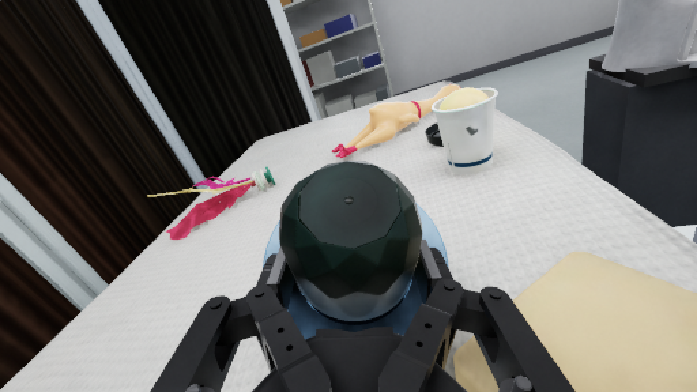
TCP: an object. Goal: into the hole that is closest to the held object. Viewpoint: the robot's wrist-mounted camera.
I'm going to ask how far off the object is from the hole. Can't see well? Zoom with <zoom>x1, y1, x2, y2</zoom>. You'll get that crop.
<zoom>290, 180, 490, 380</zoom>
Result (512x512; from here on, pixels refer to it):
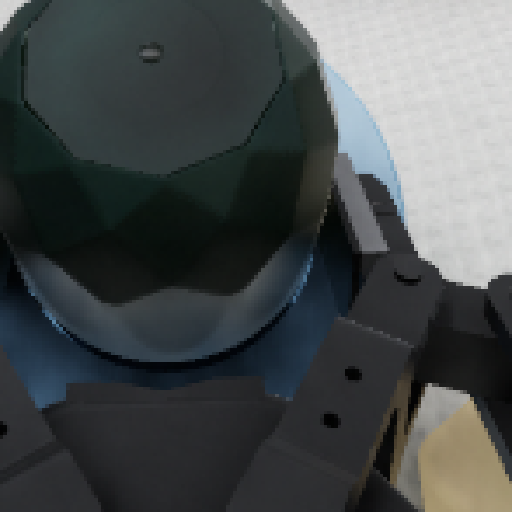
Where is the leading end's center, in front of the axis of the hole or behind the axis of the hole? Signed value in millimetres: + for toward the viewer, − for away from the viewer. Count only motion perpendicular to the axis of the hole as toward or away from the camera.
-1
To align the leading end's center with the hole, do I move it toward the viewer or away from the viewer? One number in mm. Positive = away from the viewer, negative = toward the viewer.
-1
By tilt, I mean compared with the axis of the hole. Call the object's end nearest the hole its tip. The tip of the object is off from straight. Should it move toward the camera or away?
away
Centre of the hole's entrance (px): (164, 205)
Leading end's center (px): (163, 198)
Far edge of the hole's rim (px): (147, 68)
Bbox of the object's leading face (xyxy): [10, 67, 318, 362]
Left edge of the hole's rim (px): (12, 224)
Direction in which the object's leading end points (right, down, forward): [0.05, 0.55, 0.83]
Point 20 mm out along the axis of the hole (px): (161, 181)
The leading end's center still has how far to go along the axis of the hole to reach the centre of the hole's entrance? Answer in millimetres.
Unclear from this far: probably 0 to 15 mm. A closer look would settle it.
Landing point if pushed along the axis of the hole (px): (163, 202)
